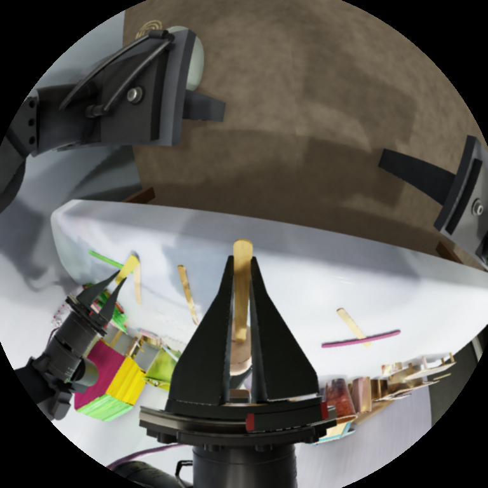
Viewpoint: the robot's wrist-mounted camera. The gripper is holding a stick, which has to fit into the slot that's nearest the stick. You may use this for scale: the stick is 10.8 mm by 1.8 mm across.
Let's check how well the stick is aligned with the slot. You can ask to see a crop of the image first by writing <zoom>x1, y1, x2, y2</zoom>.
<zoom>190, 300, 290, 400</zoom>
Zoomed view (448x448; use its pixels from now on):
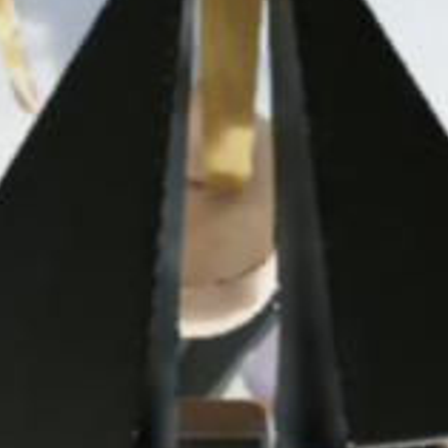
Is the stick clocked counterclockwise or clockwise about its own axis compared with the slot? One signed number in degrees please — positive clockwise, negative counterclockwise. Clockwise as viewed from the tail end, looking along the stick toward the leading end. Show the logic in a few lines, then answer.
Across its leading end, its midline runs from (210, 188) to (241, 193)
Matched to the slot, that would run from (210, 186) to (241, 194)
So it's rolled about 5° counterclockwise
Answer: -5
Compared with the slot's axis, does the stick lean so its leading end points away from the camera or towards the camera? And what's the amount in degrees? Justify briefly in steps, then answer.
If it were straight, the stick would be seen about 23° from end-on
It's seen about 23° from end-on
Its tail end leans 23 - 23 = 0°
Answer: 0°
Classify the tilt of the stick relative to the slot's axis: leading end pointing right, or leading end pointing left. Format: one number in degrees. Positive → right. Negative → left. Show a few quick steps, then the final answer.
Leading end at (225, 190)
50 mm back along its center line: (228, 97)
If it were straight, that would be at (235, 96)
The difference has a component of 6.5 px left
At about 5.03 px/mm, that's 6.5 / 5.03 = 1.3 mm
Its tail end leans asin(1.3 / 50) = 1° that way, so its leading end points right
Answer: 1
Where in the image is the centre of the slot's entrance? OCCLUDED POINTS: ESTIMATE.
(191, 183)
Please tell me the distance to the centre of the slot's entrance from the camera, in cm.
21.5 cm
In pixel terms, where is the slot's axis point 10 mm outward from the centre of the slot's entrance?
(191, 168)
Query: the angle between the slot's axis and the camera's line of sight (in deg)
23°
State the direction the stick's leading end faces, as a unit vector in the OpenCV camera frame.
[-0.03, 0.81, 0.59]
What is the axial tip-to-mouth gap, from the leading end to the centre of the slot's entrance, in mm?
2.0 mm
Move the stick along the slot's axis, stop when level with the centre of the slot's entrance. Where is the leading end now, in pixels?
(225, 193)
